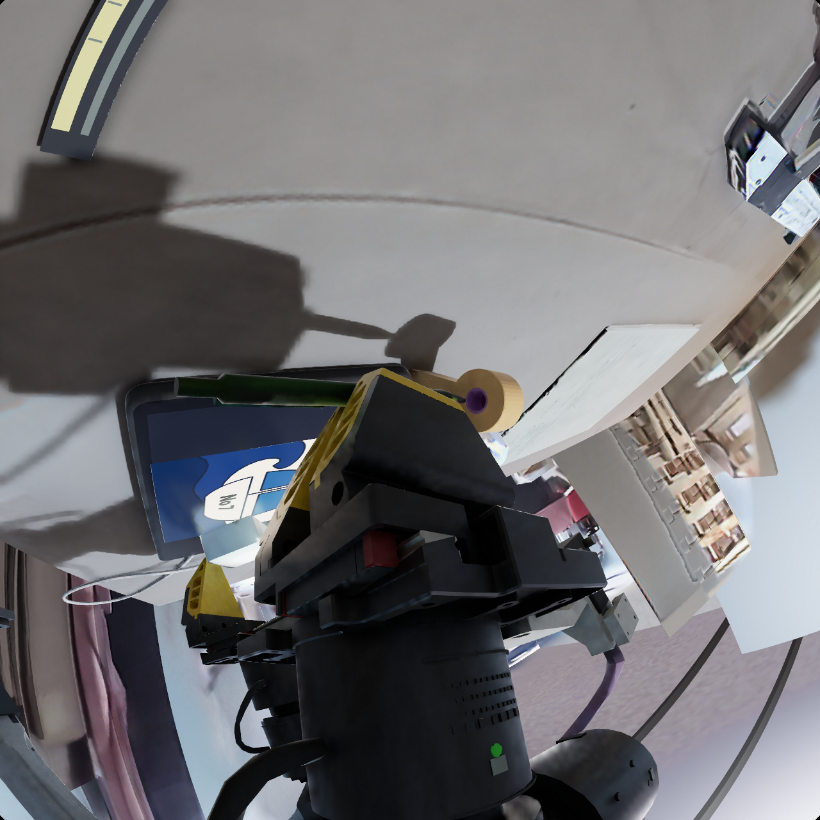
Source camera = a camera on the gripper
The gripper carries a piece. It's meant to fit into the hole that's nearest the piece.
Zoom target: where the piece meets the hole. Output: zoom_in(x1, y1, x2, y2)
zoom_in(420, 350, 520, 450)
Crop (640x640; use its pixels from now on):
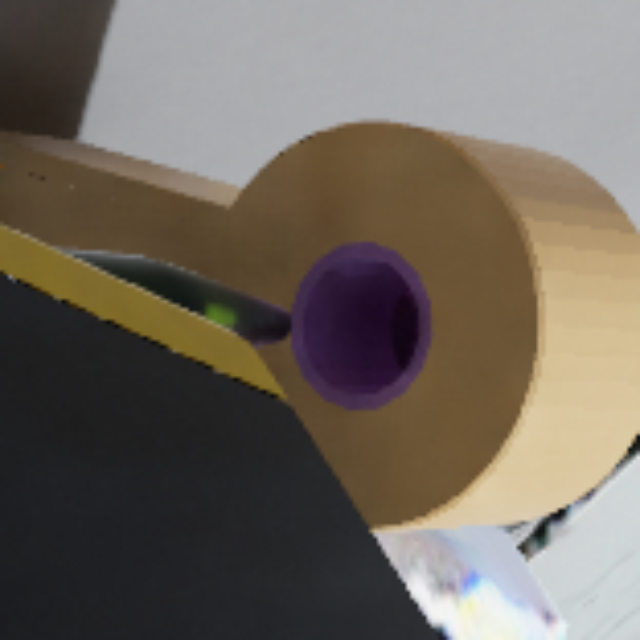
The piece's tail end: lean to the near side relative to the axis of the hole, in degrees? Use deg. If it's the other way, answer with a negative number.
-0.6
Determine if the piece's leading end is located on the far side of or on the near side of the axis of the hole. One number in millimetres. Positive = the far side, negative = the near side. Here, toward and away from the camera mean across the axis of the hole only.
3.7
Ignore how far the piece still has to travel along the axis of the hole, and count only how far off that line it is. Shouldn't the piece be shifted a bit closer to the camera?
Yes
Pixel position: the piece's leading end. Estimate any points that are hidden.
(284, 324)
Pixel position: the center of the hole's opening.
(360, 326)
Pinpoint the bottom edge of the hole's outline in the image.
(355, 395)
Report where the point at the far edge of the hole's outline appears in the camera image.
(301, 322)
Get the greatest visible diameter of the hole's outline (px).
138
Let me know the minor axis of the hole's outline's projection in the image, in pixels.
115
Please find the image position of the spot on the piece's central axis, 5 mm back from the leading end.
(250, 322)
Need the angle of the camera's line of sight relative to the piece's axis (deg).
34.3
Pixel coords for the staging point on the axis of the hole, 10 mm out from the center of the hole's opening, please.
(295, 322)
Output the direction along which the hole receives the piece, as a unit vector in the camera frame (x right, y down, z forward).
[0.66, 0.01, 0.75]
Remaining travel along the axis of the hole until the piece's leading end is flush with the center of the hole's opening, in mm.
6.1 mm
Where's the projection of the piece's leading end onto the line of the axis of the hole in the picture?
(321, 323)
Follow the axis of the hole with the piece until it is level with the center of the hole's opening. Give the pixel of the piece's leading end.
(323, 327)
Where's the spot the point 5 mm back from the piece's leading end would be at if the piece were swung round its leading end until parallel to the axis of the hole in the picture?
(250, 322)
